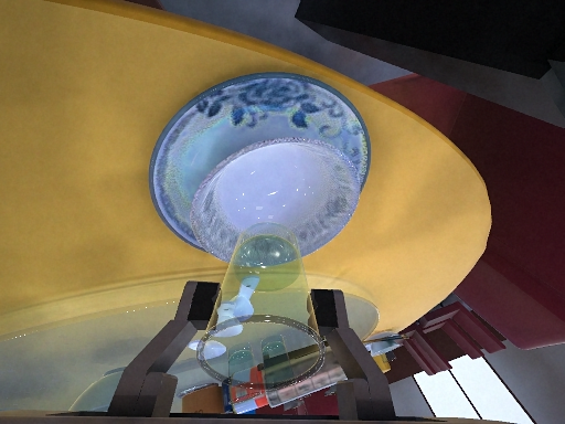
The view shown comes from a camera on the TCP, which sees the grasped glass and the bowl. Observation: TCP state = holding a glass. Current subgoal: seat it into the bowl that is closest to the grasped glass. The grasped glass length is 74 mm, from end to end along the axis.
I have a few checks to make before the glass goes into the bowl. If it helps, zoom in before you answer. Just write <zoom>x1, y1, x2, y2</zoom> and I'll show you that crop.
<zoom>110, 10, 450, 350</zoom>
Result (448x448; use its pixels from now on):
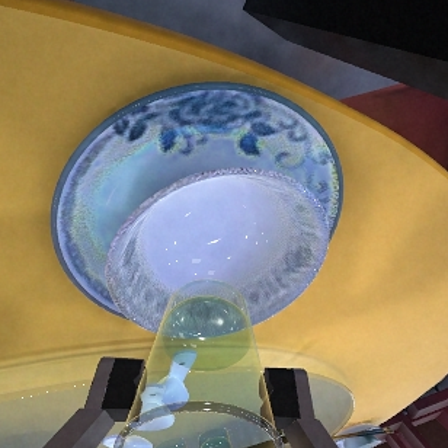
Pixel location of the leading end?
(207, 309)
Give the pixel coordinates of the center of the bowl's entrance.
(226, 275)
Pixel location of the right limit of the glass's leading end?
(245, 301)
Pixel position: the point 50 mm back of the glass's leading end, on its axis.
(203, 393)
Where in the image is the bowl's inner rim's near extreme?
(202, 180)
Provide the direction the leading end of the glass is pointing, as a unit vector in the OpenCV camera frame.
[-0.02, -0.49, 0.87]
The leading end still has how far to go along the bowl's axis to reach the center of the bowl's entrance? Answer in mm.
7.1 mm
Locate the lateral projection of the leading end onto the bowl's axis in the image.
(230, 285)
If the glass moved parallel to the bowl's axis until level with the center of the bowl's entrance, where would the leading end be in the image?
(204, 299)
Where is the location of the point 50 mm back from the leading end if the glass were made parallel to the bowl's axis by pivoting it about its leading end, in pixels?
(234, 407)
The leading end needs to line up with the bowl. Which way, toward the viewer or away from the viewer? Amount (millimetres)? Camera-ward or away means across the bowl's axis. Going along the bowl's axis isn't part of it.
toward, 13.5 mm
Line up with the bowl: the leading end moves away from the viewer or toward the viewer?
toward
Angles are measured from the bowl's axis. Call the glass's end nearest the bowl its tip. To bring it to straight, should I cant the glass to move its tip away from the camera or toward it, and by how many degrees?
Tip toward the camera, 18°
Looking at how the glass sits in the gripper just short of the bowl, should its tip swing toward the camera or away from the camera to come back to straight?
Its tip should swing 18° toward the camera.
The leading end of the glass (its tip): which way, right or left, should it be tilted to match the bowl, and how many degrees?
Left, 10°
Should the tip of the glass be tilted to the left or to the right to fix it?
The tip should be tilted to the left.
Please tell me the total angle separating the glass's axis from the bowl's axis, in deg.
21°
